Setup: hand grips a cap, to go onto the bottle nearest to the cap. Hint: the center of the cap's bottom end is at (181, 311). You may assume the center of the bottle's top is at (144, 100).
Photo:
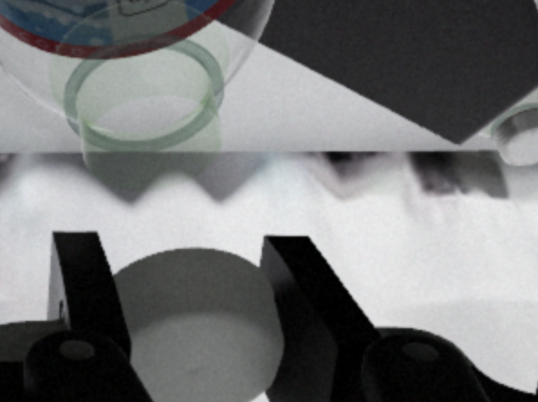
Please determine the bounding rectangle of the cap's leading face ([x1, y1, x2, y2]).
[90, 247, 273, 368]
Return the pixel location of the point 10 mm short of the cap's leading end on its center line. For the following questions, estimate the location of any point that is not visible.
(191, 363)
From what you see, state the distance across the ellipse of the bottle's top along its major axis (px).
163 px
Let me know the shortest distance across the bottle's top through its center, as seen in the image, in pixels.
113 px
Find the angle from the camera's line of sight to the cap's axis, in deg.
50°
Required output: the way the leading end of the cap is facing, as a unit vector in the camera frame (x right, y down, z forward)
[-0.04, -0.71, 0.70]
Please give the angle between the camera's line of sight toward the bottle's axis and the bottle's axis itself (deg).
46°
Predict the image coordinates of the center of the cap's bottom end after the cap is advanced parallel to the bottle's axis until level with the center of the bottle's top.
(144, 98)
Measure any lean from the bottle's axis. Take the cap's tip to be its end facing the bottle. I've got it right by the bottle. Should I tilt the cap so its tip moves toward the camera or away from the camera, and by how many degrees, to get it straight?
Tip toward the camera, 7°
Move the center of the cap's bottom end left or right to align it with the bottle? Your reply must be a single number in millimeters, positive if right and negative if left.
-0.1
